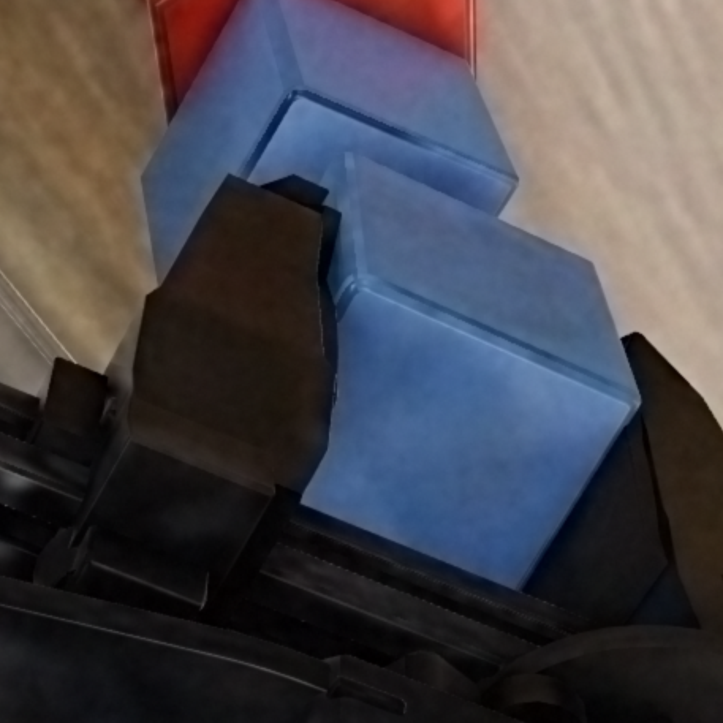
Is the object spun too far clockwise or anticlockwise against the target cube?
anticlockwise
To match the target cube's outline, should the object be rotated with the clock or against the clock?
with
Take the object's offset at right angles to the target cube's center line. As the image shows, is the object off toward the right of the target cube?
Yes
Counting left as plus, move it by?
4 mm
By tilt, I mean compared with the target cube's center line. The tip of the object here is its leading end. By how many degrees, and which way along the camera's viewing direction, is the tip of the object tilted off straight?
9° away from the camera
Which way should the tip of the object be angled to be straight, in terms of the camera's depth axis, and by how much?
Toward the camera, 9°
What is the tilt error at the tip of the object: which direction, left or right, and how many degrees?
Right, 4°
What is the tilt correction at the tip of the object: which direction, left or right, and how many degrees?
Left, 4°
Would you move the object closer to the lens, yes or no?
Yes
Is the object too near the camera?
No
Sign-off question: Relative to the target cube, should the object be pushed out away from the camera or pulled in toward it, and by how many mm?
In toward the camera, 3 mm
